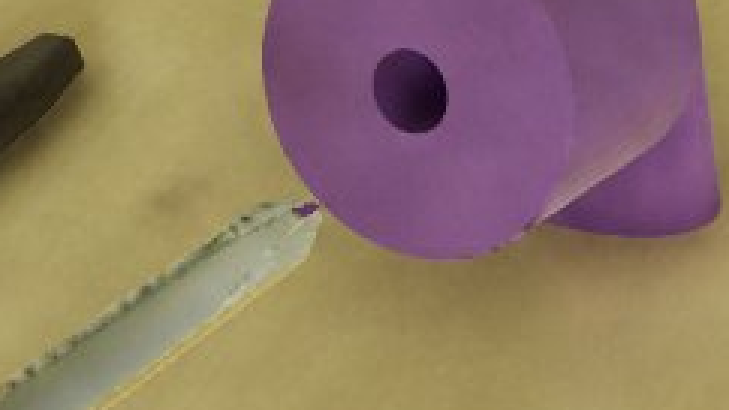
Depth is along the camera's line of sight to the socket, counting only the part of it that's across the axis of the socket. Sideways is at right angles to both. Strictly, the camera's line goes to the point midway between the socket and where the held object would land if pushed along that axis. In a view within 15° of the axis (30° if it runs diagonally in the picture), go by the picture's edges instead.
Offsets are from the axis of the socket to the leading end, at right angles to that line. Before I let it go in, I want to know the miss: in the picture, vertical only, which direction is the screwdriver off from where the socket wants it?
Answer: Down

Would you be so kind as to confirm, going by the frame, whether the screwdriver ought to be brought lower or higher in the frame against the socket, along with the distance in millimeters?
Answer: Higher, 5 mm

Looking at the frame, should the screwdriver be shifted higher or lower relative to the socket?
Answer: Higher

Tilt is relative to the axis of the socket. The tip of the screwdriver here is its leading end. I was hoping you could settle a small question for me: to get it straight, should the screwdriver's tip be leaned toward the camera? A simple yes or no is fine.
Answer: No

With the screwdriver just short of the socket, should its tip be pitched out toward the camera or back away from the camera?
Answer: Back away from the camera

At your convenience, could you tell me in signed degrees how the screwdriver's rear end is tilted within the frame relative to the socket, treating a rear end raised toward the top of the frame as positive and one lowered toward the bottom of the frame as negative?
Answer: -6°
